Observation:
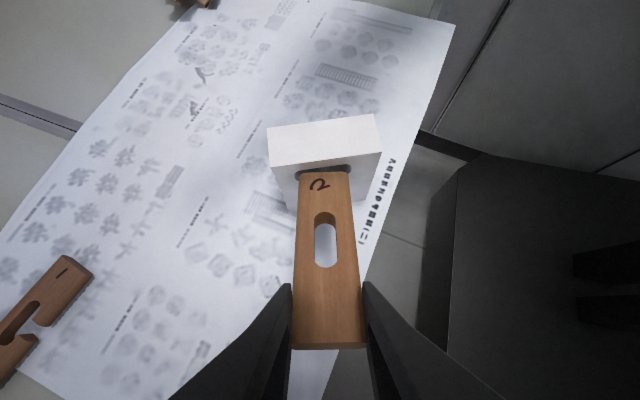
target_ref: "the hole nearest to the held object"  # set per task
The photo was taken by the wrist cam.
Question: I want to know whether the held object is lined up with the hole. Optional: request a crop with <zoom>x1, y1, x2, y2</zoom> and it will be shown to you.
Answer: <zoom>210, 100, 450, 340</zoom>
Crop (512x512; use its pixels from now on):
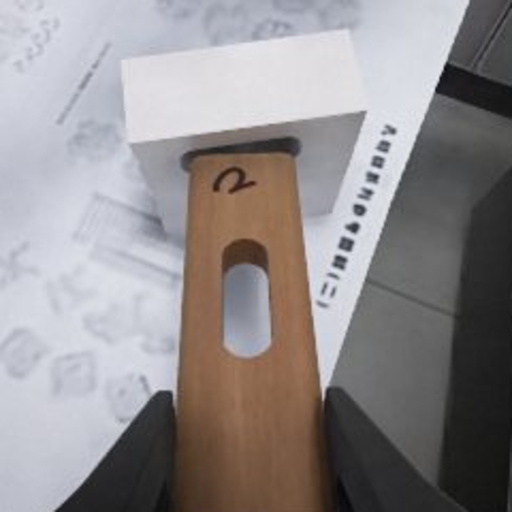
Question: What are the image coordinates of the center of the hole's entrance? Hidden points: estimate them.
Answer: (241, 156)
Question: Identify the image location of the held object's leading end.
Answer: (242, 166)
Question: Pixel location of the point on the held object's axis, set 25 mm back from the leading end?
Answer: (244, 237)
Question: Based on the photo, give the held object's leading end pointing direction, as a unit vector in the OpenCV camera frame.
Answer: [-0.01, -0.75, 0.67]
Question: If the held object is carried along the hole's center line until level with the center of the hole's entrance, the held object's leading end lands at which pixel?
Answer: (240, 155)
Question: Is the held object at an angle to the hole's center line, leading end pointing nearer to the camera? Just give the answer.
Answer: No
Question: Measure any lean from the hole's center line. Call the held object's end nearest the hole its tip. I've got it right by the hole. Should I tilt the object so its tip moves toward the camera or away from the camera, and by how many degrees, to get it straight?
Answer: Tip toward the camera, 21°
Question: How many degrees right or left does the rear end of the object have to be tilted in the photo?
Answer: 5° right.
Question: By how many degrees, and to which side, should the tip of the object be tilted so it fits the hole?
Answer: 5° to the left
